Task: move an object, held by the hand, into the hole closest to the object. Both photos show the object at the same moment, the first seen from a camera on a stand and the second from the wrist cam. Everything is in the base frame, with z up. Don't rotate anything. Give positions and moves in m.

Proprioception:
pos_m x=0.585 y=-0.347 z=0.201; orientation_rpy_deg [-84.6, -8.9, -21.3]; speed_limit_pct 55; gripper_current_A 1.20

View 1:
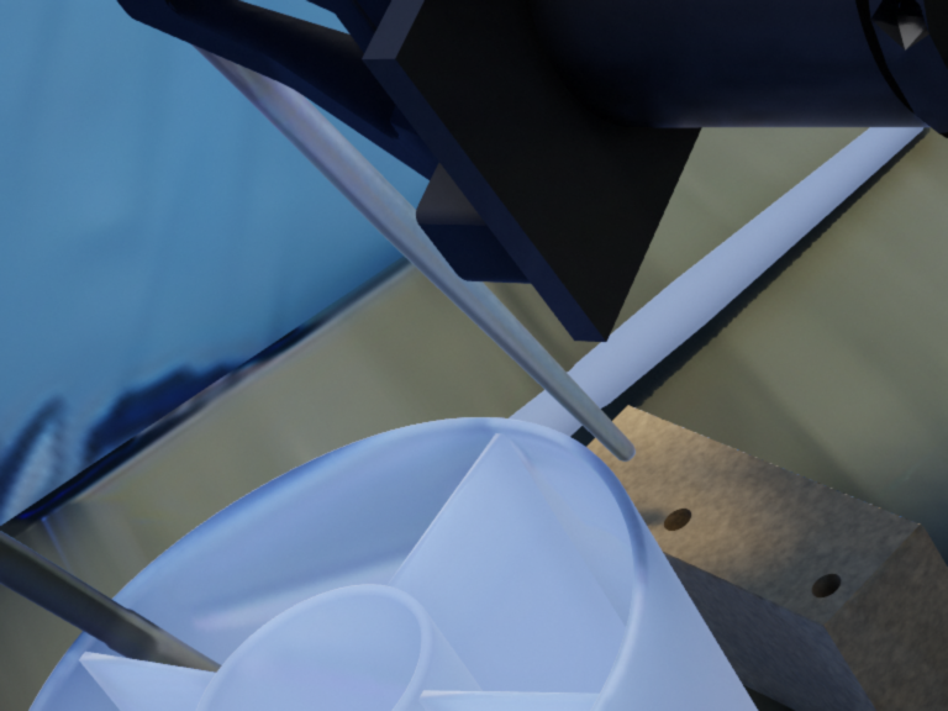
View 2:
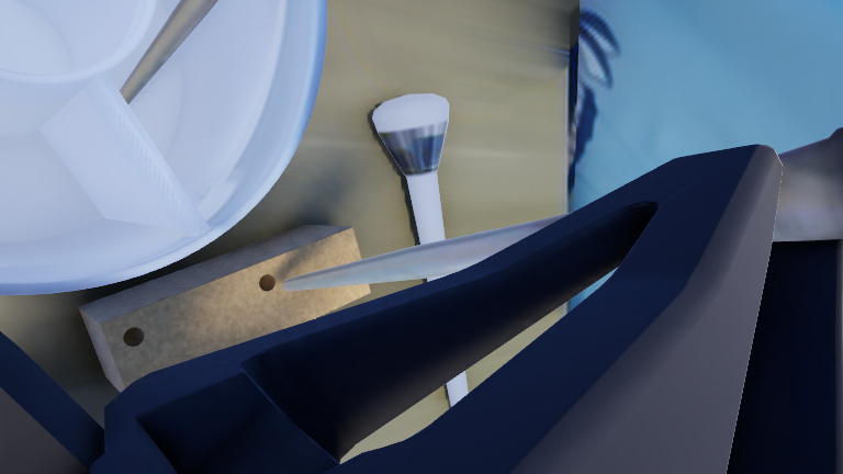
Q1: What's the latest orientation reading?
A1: [-84.6, -8.9, -21.3]

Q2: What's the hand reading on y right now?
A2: -0.347

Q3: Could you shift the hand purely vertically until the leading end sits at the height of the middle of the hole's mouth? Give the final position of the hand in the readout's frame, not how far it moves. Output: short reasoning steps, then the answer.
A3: Now at x=0.585 y=-0.347 z=0.201
Move by x=0.000 y=0.000 z=-0.020
x: 0.585 + 0.000 = 0.585
y: -0.347 + 0.000 = -0.347
z: 0.201 - 0.020 = 0.181
=> x=0.585 y=-0.347 z=0.181
